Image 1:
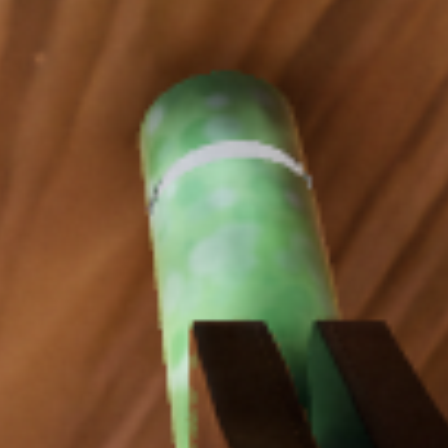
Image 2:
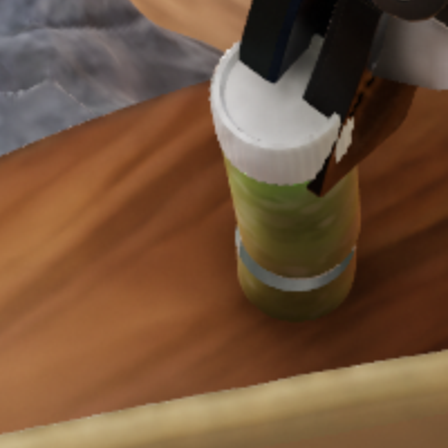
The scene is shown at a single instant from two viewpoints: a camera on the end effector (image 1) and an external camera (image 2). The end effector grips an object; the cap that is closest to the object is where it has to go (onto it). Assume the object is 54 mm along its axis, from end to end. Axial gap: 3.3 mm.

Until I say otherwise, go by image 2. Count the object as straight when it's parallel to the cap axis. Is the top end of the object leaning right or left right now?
Left

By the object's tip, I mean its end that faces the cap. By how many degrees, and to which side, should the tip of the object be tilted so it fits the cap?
2° to the left

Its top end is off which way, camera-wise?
Toward the camera.

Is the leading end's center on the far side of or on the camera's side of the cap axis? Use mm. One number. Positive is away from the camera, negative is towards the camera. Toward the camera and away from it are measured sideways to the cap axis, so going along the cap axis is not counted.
1.4
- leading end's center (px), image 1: (228, 187)
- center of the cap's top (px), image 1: (225, 179)
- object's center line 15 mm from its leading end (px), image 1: (246, 288)
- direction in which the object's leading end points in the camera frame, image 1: [-0.04, -0.67, 0.74]
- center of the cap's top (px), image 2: (296, 249)
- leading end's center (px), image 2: (300, 232)
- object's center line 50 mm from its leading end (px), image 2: (286, 100)
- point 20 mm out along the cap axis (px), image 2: (295, 195)
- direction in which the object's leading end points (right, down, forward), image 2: [0.20, 0.34, 0.92]
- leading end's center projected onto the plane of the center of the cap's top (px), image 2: (300, 241)
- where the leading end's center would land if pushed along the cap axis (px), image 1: (224, 168)

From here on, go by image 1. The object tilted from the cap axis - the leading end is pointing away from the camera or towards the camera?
towards
